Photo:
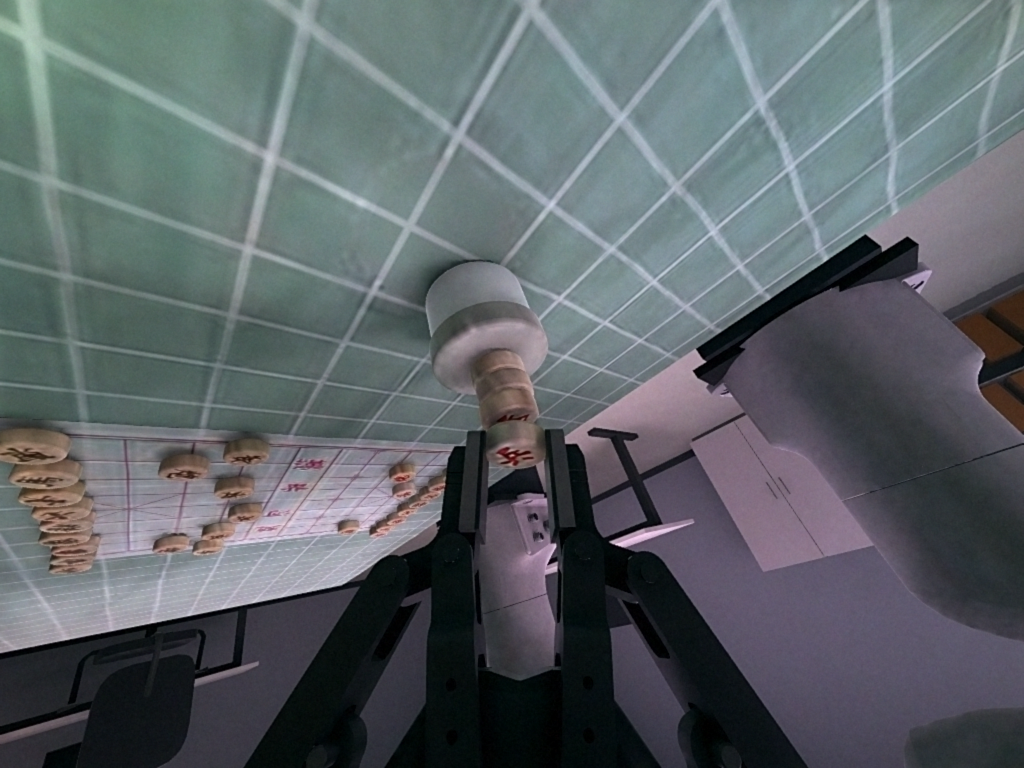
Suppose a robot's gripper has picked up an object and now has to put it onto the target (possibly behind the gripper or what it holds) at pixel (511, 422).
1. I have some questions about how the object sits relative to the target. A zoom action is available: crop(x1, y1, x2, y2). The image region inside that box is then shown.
crop(450, 380, 550, 480)
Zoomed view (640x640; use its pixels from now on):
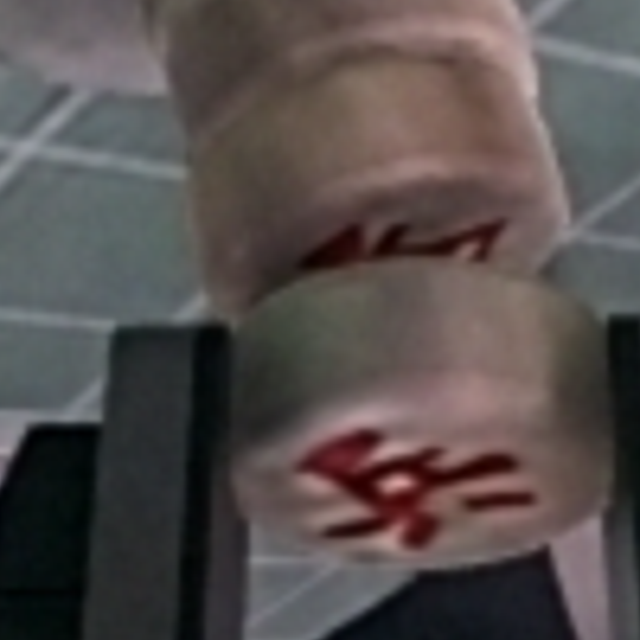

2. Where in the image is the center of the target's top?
(394, 272)

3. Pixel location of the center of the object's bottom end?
(419, 349)

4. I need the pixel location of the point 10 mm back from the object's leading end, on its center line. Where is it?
(422, 492)

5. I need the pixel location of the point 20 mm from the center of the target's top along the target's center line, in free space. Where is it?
(479, 553)

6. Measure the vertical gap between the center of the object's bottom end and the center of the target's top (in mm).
7 mm

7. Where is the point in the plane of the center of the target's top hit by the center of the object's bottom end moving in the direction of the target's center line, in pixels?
(391, 256)

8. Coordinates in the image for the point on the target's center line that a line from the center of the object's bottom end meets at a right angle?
(422, 363)

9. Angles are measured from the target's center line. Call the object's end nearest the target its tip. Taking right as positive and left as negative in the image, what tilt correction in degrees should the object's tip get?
-14°

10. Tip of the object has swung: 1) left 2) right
2

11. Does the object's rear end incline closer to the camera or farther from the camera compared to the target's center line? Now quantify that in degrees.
Closer, 7°

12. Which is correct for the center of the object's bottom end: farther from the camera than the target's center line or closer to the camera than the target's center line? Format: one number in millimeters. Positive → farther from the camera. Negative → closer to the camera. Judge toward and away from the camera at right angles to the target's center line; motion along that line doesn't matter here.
-2

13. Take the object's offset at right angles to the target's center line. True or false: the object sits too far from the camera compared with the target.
False
